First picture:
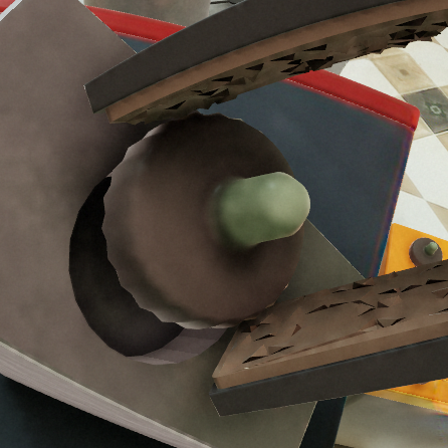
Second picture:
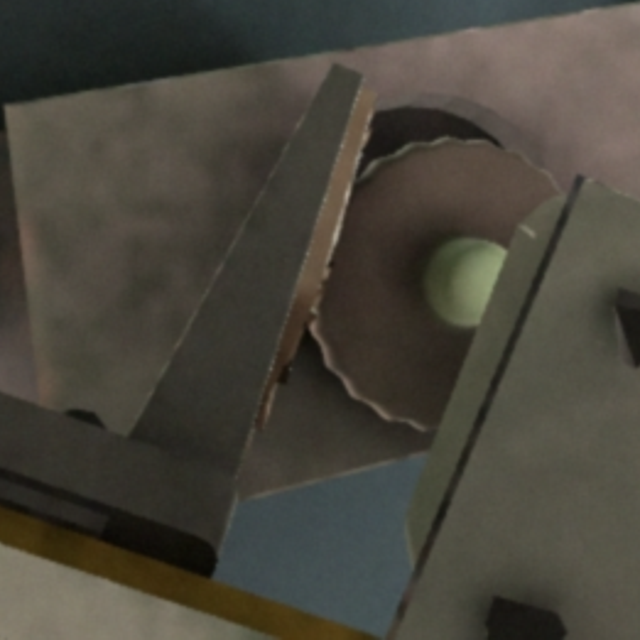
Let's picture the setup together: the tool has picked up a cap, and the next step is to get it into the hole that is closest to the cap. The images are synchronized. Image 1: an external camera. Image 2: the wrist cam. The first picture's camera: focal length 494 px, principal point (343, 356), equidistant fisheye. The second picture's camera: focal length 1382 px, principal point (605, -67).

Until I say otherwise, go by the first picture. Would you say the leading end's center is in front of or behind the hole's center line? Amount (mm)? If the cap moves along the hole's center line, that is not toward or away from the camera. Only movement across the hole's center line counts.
4.1 mm behind

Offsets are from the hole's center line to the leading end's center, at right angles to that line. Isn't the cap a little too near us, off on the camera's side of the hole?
No
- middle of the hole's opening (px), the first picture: (167, 259)
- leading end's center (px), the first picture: (195, 224)
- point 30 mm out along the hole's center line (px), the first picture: (283, 245)
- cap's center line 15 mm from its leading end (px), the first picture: (250, 211)
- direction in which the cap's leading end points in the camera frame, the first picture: [-0.76, -0.07, 0.64]
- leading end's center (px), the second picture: (446, 280)
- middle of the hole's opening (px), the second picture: (427, 231)
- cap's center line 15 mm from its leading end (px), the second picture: (468, 281)
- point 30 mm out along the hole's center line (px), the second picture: (468, 220)
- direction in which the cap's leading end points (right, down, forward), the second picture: [-0.28, 0.23, 0.93]
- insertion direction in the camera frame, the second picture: [-0.27, 0.24, 0.93]
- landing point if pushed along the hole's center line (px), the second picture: (440, 280)
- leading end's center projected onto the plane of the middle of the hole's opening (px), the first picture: (182, 227)

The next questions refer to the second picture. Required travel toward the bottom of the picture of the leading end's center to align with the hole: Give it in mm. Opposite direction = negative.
-6.4

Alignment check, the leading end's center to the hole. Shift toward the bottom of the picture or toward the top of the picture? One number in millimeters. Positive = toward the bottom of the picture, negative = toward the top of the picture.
-6.4
